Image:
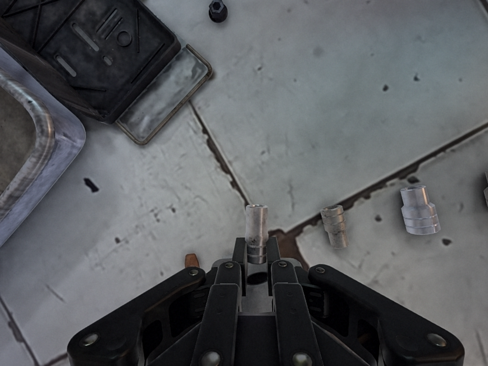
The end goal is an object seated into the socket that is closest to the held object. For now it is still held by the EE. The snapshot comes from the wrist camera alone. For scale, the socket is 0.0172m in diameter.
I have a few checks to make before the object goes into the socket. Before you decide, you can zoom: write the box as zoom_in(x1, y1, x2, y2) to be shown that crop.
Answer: zoom_in(200, 180, 330, 310)
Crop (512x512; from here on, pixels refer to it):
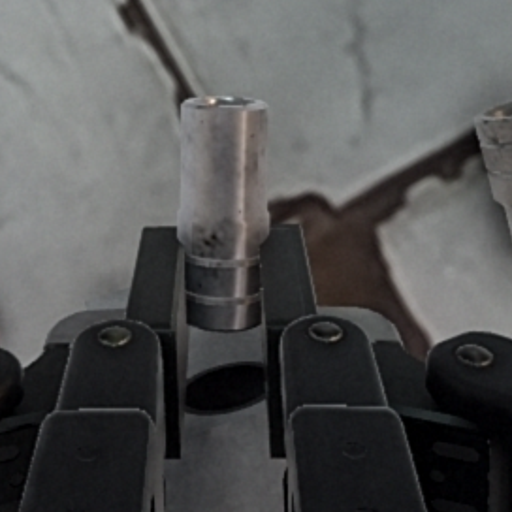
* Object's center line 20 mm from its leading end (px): (223, 206)
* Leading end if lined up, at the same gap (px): (211, 315)
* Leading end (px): (222, 316)
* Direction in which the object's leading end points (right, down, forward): [-0.01, 1.00, 0.02]
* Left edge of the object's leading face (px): (176, 316)
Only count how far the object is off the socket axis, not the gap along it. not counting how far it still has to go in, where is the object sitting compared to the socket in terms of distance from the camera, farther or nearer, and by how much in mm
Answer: nearer, 1.6 mm
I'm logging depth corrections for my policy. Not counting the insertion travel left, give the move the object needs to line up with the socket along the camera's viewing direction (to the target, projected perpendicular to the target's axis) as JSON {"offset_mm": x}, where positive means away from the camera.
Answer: {"offset_mm": 1.6}
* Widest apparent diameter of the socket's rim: 94 px
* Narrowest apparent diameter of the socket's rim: 41 px
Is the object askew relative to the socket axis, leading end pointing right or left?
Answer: Left
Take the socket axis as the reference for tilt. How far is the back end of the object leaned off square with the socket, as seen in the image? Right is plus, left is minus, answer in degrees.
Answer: 13°
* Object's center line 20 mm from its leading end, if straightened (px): (198, 208)
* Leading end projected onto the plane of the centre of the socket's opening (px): (238, 388)
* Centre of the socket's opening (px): (227, 386)
